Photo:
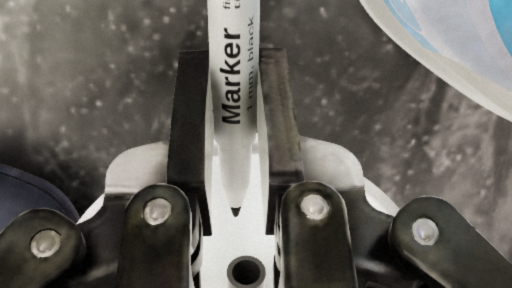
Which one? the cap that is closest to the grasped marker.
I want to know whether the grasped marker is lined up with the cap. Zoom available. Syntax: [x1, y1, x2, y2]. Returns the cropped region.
[110, 78, 320, 288]
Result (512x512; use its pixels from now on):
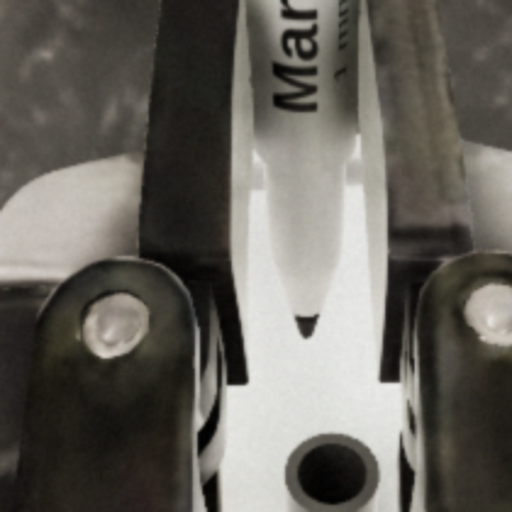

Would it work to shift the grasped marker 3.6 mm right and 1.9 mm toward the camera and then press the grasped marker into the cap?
Yes. It's already straight, so go ahead.

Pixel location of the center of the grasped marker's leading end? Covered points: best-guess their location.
(306, 335)

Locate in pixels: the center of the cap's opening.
(332, 473)

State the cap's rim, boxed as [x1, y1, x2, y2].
[297, 443, 366, 504]

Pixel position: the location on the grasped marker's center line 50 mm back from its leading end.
(303, 28)

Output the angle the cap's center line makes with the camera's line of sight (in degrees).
31 degrees

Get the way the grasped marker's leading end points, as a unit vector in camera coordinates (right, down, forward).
[-0.02, 0.68, 0.74]

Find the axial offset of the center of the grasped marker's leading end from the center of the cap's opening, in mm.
28.3 mm

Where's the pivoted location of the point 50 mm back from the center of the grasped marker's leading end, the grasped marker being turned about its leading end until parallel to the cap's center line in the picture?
(308, 22)

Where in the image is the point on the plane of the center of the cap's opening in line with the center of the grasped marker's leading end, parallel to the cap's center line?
(306, 460)

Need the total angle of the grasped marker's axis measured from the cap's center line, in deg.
1 degree
